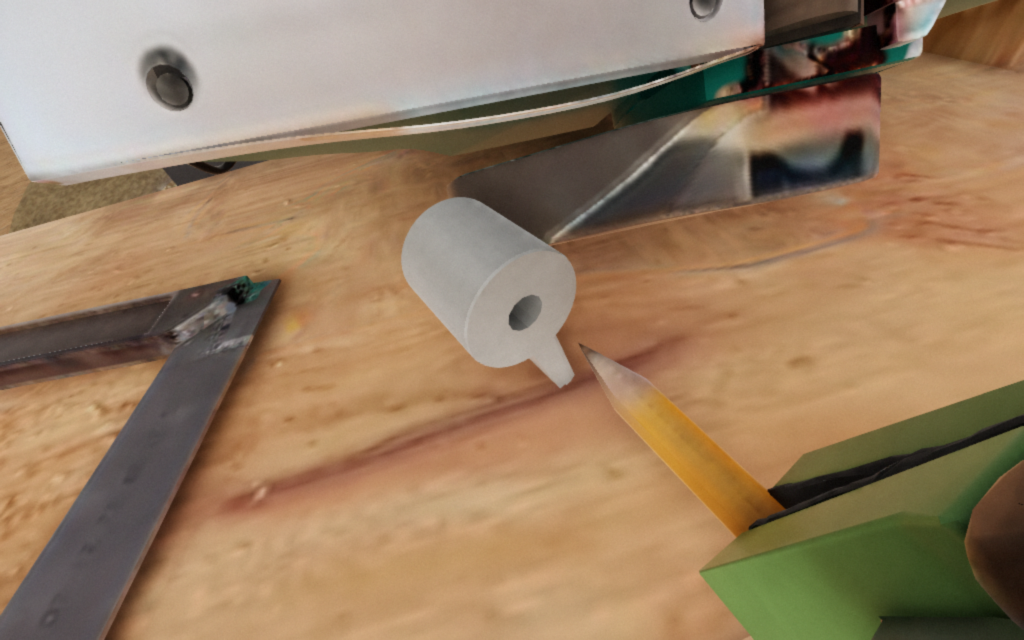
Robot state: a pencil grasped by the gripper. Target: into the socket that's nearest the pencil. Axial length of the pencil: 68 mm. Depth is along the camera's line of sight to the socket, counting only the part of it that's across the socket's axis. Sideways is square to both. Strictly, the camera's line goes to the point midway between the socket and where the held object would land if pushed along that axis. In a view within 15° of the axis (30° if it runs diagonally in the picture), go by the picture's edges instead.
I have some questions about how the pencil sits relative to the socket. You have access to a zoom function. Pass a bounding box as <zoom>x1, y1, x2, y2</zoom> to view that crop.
<zoom>440, 200, 710, 470</zoom>
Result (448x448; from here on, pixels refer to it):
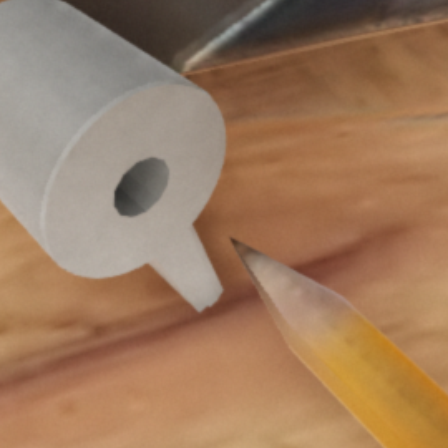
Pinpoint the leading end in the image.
(229,237)
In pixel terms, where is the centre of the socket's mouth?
(142,187)
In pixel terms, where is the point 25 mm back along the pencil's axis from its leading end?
(409,414)
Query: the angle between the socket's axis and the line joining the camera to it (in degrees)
51 degrees
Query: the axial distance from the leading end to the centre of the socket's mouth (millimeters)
14.3 mm
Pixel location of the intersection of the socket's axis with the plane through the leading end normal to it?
(218,253)
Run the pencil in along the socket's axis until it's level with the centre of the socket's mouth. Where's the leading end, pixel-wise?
(151,173)
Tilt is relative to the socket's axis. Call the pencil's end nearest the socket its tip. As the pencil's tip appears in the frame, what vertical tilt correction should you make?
Tip tilted down
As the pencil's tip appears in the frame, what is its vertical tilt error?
Tip tilted up
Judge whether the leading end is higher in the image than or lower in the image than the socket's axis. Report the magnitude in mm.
higher, 2.1 mm
